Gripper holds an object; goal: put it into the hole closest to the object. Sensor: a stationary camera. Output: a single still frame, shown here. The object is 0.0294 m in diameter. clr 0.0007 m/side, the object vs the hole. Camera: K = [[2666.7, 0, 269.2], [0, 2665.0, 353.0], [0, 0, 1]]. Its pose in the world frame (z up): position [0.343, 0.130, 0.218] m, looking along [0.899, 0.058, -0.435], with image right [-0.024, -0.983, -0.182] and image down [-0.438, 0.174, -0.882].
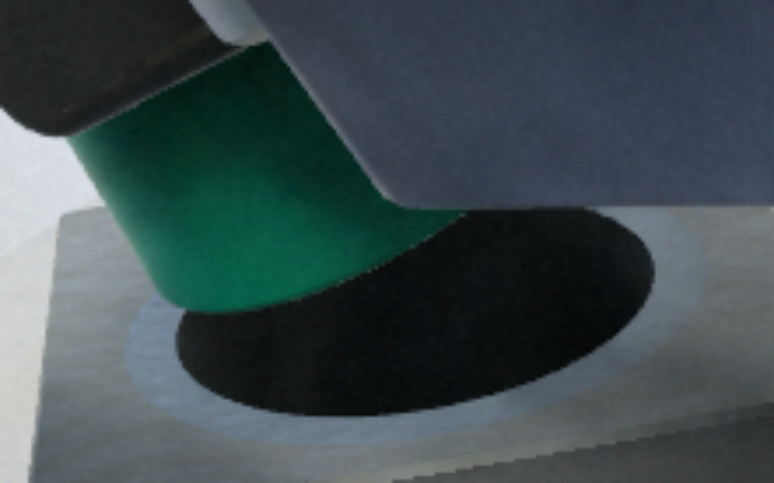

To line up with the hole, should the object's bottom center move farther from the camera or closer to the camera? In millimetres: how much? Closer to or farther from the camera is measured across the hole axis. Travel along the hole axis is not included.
1 mm closer
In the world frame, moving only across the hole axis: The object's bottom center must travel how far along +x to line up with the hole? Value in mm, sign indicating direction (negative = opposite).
-1
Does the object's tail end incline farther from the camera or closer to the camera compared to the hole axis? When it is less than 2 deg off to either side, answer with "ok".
ok
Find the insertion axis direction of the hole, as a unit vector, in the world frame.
[0.00, 0.00, -1.00]
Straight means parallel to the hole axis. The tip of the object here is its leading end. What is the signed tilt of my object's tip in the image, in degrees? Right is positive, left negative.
17.5°
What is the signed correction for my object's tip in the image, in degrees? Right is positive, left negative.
-17.5°
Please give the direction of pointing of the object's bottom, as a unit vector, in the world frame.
[-0.01, -0.30, -0.95]
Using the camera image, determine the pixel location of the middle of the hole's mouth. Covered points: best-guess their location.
[412, 299]
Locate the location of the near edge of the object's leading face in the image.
[376, 271]
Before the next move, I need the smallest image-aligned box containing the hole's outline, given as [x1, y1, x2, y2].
[175, 196, 654, 416]
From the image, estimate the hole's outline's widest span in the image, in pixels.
484
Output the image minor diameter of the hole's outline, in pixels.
206
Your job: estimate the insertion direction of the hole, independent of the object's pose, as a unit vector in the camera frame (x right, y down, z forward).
[0.18, 0.88, 0.43]
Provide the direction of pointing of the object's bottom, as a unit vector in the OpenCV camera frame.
[0.47, 0.79, 0.39]
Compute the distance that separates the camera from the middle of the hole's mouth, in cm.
17.0 cm
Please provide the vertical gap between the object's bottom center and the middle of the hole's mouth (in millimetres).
8
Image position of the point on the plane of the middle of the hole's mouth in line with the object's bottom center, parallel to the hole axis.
[383, 294]
